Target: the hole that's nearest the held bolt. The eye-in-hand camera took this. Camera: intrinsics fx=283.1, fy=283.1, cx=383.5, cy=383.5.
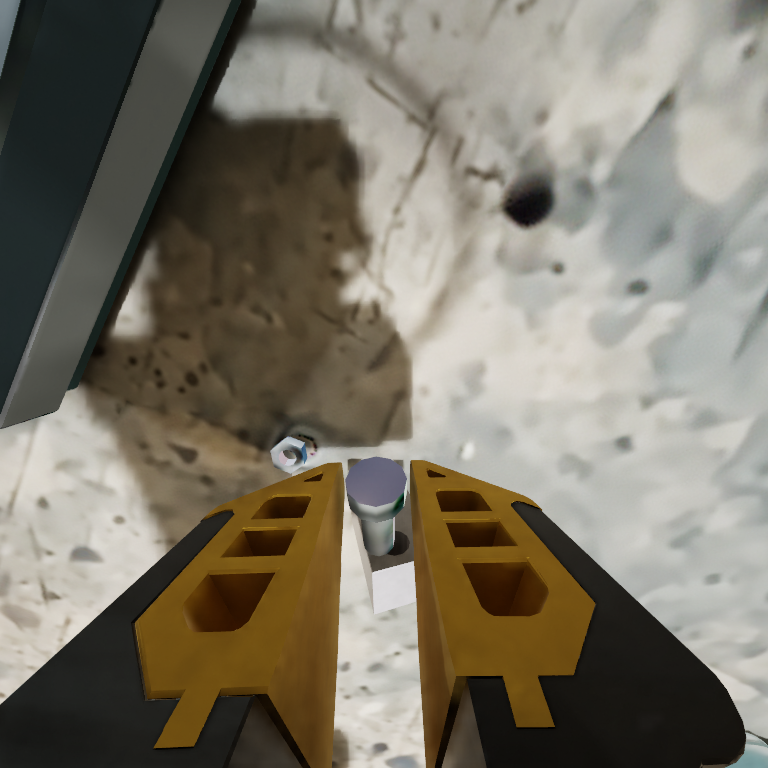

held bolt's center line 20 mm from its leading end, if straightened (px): (377, 489)
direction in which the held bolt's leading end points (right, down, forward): [0.02, 0.85, 0.52]

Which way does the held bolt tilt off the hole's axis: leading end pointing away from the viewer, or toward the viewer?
away

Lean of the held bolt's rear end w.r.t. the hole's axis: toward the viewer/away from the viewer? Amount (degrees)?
toward, 16°

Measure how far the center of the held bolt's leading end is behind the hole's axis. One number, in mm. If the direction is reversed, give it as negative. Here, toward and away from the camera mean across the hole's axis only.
-13

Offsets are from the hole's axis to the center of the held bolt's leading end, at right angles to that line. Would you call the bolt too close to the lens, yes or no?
Yes

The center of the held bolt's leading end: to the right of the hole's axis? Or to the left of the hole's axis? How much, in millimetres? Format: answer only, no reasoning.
left, 6 mm

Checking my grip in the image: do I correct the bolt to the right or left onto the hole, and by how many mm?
Right, 6 mm
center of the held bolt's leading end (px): (378, 539)
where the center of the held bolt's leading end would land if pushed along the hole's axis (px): (379, 571)
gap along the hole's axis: 14 mm
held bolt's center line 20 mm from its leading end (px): (377, 503)
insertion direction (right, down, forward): [0.02, 0.97, 0.26]
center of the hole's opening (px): (394, 542)
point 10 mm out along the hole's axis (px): (393, 521)
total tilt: 16°
